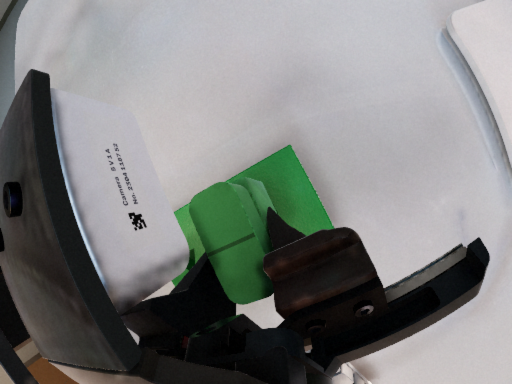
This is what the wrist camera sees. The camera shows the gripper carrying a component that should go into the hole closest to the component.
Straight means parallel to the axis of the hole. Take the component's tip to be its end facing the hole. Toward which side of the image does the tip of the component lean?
Right
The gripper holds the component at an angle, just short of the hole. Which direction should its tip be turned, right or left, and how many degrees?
Left, 5 degrees
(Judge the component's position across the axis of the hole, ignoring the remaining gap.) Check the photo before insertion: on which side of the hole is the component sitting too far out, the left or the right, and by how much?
The right, 2.9 mm
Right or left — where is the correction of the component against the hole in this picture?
Left
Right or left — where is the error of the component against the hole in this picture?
Right
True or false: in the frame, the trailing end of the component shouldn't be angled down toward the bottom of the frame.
False
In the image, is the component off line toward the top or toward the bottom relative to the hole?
Toward the top
